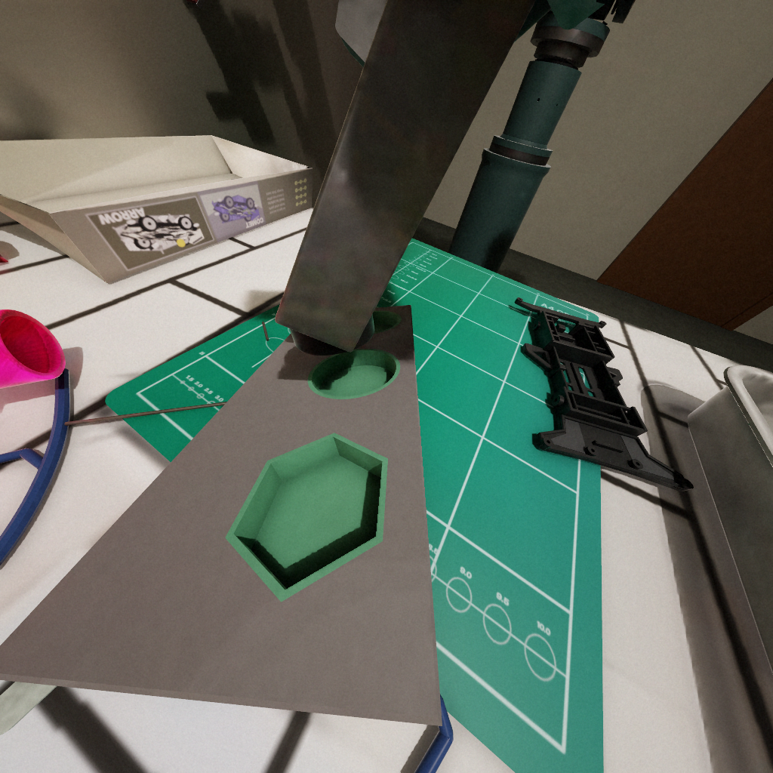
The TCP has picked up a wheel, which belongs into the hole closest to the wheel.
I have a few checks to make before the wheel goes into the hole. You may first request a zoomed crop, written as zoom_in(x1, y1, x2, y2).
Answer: zoom_in(260, 280, 440, 460)
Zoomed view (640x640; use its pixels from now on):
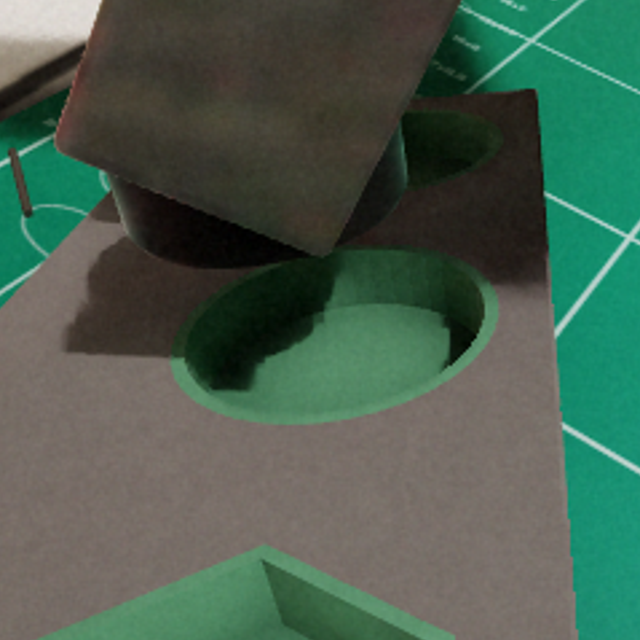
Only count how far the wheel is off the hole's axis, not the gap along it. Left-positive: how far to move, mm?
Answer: -3.4 mm
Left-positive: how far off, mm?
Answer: 3.4 mm
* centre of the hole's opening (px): x=335, y=320
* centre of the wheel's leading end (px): x=271, y=206
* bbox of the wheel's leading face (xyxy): [130, 154, 408, 272]
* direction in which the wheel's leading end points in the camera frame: [0.10, 0.82, 0.57]
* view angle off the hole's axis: 60°
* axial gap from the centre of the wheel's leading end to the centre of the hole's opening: 12.4 mm
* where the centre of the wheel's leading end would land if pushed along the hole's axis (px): x=300, y=326
